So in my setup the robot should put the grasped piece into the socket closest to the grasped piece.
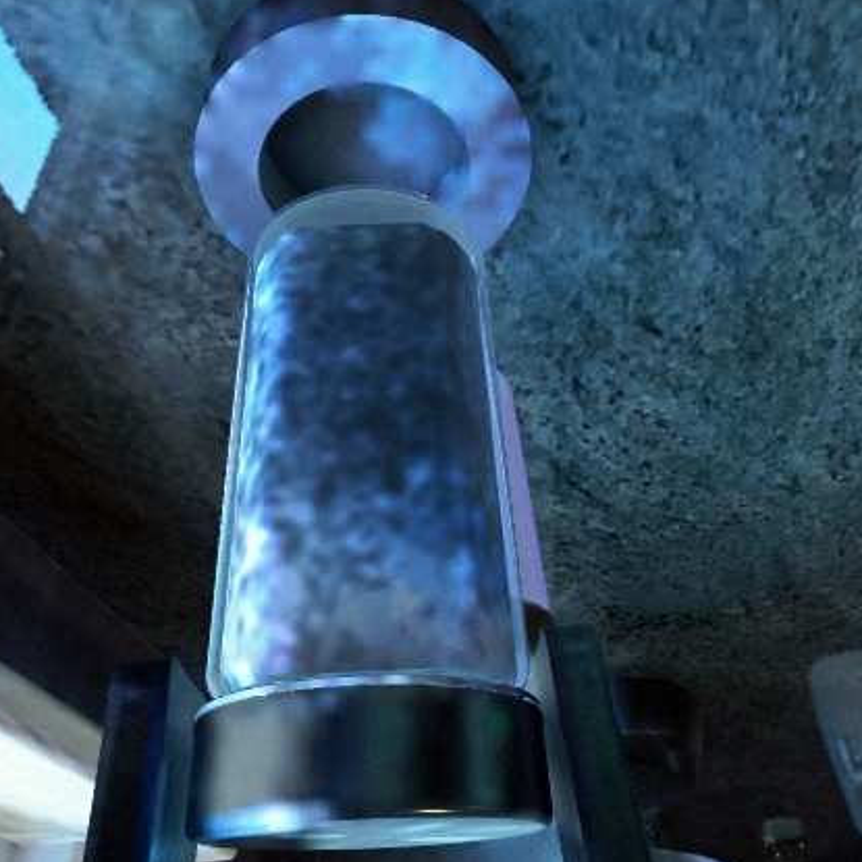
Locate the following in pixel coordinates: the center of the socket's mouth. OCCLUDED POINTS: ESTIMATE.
(365, 177)
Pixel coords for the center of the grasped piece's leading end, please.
(366, 260)
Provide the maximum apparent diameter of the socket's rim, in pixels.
212 px
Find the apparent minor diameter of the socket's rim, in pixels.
174 px
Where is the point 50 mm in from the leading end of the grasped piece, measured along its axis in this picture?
(368, 514)
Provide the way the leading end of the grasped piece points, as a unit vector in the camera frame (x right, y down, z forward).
[-0.04, -0.82, 0.57]
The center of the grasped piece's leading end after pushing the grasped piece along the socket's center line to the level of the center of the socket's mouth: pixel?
(364, 164)
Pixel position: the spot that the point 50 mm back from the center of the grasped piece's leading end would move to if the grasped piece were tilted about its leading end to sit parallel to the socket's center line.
(372, 493)
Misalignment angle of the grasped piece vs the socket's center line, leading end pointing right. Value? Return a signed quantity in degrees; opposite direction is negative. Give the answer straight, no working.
1
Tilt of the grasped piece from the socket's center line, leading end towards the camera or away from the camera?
towards
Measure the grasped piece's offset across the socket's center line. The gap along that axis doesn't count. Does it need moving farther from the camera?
Yes.
